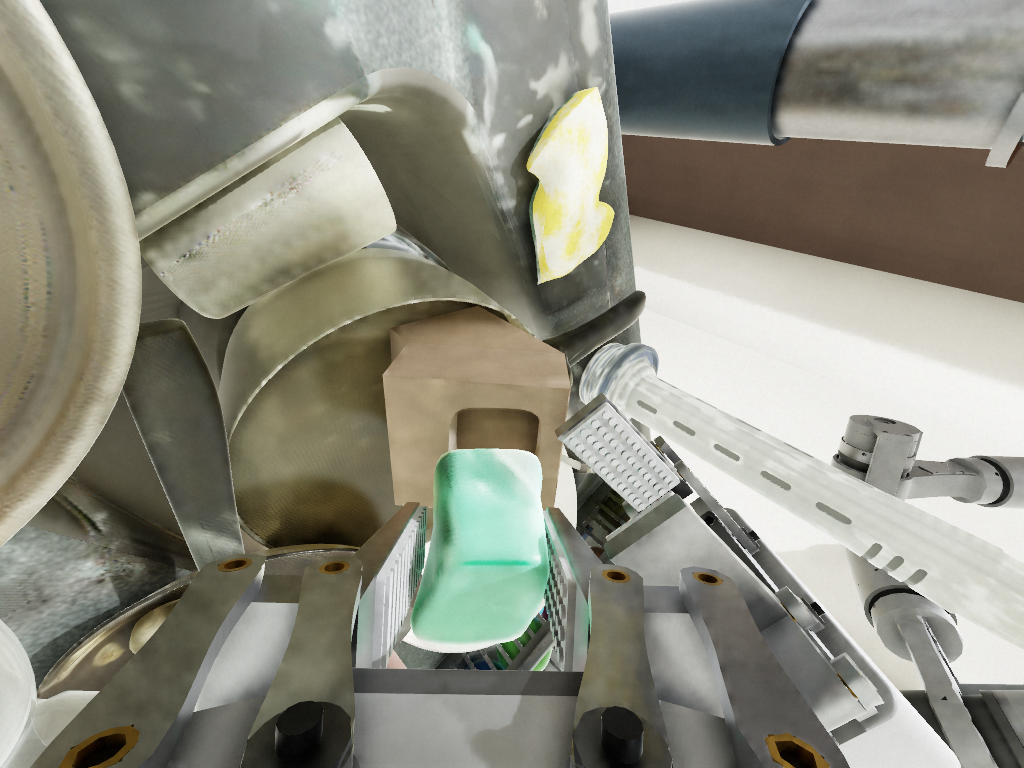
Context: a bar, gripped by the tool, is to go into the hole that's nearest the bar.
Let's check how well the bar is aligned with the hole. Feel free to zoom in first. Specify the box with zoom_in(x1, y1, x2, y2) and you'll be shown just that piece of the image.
zoom_in(270, 360, 570, 660)
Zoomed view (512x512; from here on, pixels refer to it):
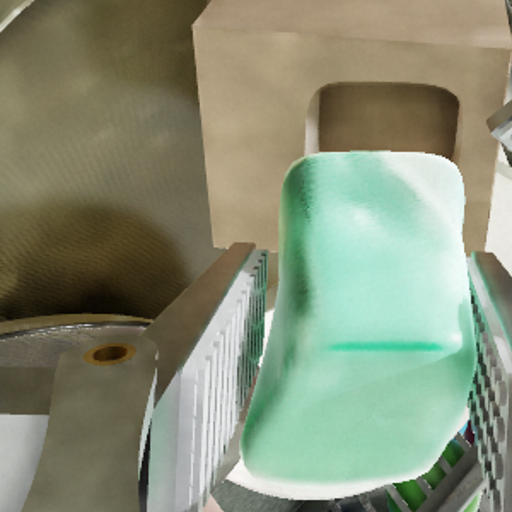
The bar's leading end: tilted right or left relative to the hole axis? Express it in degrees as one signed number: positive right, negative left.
-3.5
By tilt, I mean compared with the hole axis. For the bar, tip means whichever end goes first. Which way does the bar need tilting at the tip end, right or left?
Right
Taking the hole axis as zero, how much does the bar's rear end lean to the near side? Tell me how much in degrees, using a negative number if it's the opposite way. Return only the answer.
-3.3
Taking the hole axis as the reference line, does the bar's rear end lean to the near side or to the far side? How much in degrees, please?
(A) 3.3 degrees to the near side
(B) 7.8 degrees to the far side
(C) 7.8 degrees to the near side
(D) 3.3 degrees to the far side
D
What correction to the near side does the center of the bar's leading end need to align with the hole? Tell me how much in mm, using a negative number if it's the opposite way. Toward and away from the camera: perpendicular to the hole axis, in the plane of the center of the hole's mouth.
-2
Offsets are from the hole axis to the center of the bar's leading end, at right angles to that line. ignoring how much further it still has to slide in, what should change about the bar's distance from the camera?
make it farther
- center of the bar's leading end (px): [369, 231]
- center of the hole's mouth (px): [381, 159]
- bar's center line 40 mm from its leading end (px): [358, 403]
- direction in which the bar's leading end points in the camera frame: [-0.01, -0.51, 0.86]
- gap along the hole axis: 29 mm
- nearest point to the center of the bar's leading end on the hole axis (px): [369, 237]
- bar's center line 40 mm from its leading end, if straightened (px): [345, 393]
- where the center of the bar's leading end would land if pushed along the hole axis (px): [381, 153]
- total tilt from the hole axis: 4.8 degrees
